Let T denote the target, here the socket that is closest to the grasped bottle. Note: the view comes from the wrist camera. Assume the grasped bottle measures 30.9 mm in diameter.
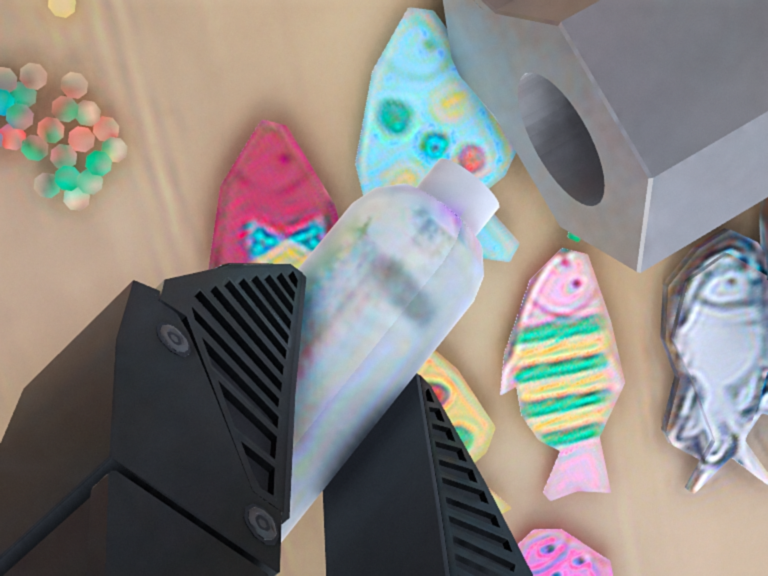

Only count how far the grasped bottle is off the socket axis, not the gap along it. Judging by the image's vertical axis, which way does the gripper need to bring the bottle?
Down
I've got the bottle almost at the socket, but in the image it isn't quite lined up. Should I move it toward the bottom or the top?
bottom
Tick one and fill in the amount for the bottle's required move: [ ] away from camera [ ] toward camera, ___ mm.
Away from camera, 9 mm
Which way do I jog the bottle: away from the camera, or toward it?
away
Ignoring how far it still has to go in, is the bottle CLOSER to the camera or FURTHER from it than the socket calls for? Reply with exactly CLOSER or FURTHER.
CLOSER
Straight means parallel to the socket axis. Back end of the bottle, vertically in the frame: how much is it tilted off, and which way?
21°, down
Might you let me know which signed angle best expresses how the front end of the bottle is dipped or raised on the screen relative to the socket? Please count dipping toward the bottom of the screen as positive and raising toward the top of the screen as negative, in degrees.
-21°
